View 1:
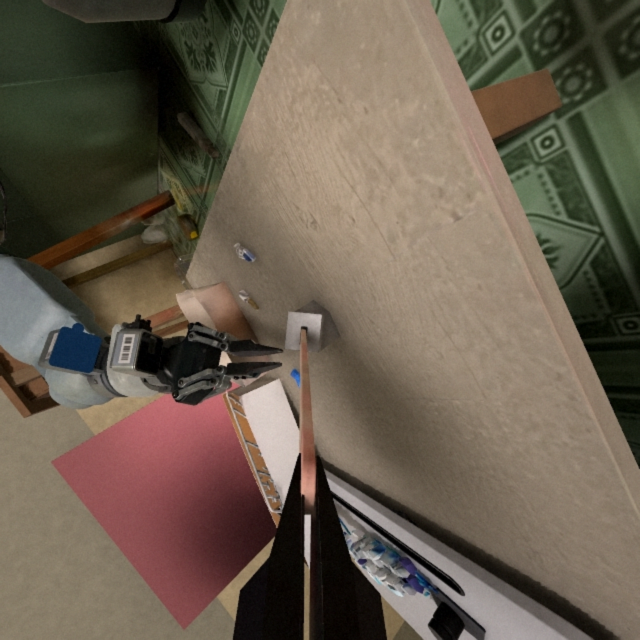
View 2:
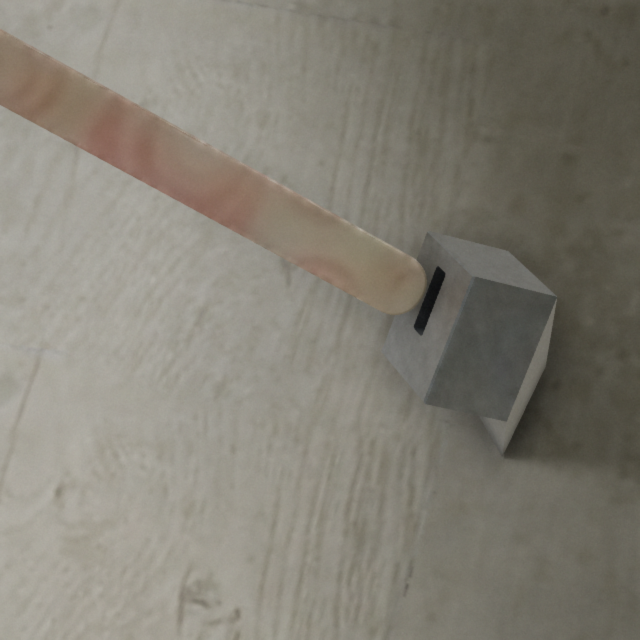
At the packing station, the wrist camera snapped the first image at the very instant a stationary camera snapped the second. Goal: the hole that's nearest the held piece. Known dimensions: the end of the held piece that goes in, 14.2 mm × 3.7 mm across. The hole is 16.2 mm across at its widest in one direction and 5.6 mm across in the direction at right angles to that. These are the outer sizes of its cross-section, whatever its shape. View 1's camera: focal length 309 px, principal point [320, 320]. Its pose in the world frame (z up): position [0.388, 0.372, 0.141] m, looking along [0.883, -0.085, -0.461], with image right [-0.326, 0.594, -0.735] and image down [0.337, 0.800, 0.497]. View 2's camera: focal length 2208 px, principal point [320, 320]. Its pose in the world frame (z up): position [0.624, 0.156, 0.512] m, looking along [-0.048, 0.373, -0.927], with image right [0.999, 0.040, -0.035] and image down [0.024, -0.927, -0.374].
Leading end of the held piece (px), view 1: [303, 336]
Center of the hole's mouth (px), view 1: [303, 335]
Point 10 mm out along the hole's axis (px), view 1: [301, 335]
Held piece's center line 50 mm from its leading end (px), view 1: [303, 353]
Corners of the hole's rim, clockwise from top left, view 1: [301, 326], [307, 326], [305, 345], [299, 345]
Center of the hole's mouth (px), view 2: [429, 300]
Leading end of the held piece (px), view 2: [420, 297]
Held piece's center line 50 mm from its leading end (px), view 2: [236, 196]
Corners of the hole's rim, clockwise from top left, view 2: [437, 264], [446, 273], [421, 337], [413, 327]
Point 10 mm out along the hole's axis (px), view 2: [391, 291]
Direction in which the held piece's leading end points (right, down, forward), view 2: [0.83, 0.45, 0.32]
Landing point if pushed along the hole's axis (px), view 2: [430, 299]
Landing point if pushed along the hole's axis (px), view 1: [303, 336]

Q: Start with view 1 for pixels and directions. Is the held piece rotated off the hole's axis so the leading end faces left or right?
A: Left

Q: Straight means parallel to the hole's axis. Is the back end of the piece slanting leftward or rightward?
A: It slants rightward.

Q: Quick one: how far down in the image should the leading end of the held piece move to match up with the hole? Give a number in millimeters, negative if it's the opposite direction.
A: 0

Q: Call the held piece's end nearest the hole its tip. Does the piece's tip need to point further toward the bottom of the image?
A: Yes

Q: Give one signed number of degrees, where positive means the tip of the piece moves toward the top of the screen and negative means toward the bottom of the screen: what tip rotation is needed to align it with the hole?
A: -13

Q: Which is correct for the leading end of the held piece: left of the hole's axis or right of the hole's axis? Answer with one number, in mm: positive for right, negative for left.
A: 0
